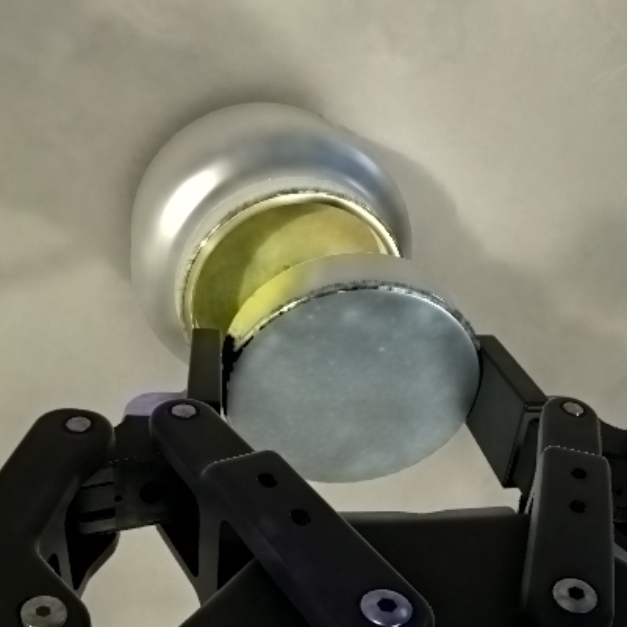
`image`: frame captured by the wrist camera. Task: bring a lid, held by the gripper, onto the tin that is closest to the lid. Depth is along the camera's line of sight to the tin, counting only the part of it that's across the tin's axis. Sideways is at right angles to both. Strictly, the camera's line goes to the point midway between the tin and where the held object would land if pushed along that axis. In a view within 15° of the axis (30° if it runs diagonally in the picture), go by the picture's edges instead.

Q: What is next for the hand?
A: Swing the lid's tail end 11° to the right and 3° toward the viewer, pivoting on its leading end. Shift the lid 4.1 mm to the left and 17.1 mm toward the viewer. Then guide it straight on.
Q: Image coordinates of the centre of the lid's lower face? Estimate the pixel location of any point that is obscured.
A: x=348, y=362
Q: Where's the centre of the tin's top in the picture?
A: x=297, y=303
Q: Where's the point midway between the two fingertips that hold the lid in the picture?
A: x=345, y=358
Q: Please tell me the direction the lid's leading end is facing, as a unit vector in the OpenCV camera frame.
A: [0.02, -0.54, 0.84]
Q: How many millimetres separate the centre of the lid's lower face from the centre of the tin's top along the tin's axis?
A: 8.6 mm
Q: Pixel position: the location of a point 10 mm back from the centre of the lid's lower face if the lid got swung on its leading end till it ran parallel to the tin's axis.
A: x=360, y=383
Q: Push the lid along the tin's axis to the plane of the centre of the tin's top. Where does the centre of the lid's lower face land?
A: x=338, y=345
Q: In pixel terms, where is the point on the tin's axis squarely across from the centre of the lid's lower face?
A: x=305, y=318
